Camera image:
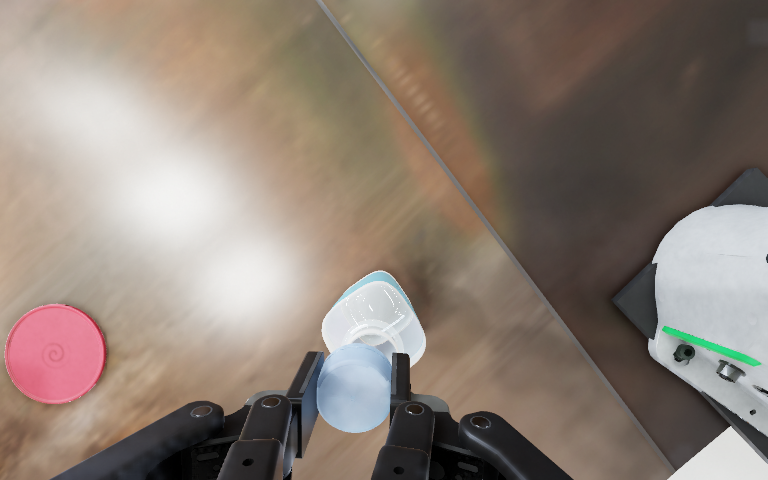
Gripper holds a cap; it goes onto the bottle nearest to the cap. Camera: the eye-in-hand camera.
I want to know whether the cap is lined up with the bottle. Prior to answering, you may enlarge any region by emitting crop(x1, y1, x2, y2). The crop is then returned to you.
crop(280, 300, 420, 440)
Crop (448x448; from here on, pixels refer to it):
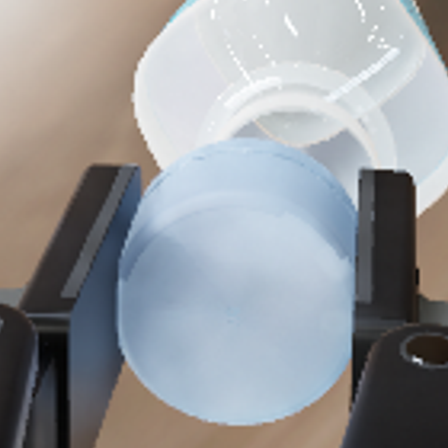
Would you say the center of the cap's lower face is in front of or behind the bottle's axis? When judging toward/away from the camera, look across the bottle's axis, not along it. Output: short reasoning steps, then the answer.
Leading end at [247, 247], bottle at [291, 196]
Gap along the axis ≈ 16.9 mm
Pushed straight on, it lands at [255, 207]
Its miss has a component of 15.6 px away from the viewer
Scale that way ≈ 6.9 px/mm
Offset = 15.6 / 6.9 = 2.3 mm
Answer: Behind
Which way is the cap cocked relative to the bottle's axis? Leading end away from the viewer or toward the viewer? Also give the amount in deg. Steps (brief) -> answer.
Leading end at [247, 247]
10 mm back along its center line: [240, 288]
If it were straight, that would be at [242, 276]
The difference has a component of 12.6 px away from the viewer
At about 8.12 px/mm, that's 12.6 / 8.12 = 1.6 mm
Its rear end leans asin(1.6 / 10) = 9° that way, so its leading end points toward the viewer
Answer: Toward, 9°
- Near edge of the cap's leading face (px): [264, 137]
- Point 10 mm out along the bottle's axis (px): [289, 219]
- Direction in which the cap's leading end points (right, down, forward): [0.03, -0.15, 0.99]
